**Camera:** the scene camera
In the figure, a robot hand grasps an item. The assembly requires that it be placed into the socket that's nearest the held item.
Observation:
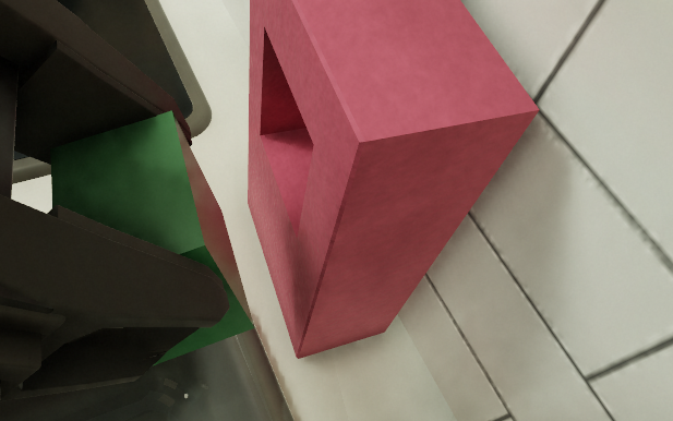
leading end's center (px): [215, 224]
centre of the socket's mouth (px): [281, 139]
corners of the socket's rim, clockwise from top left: [264, 26], [313, 144], [296, 238], [259, 135]
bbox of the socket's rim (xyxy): [259, 26, 313, 238]
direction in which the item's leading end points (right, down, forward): [0.94, -0.33, 0.11]
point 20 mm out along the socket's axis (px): [202, 152]
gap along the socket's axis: 2.16 cm
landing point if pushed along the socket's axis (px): [306, 205]
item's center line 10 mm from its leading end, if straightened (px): [169, 234]

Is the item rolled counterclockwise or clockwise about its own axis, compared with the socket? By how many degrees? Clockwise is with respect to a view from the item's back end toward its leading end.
6° counterclockwise

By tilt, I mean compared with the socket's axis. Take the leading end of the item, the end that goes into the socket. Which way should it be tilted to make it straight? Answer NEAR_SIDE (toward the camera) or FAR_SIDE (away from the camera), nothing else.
FAR_SIDE

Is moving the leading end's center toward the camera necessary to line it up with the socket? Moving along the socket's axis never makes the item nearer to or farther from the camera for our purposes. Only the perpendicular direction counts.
no

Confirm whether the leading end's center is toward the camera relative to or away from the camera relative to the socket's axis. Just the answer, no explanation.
toward
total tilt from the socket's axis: 13°
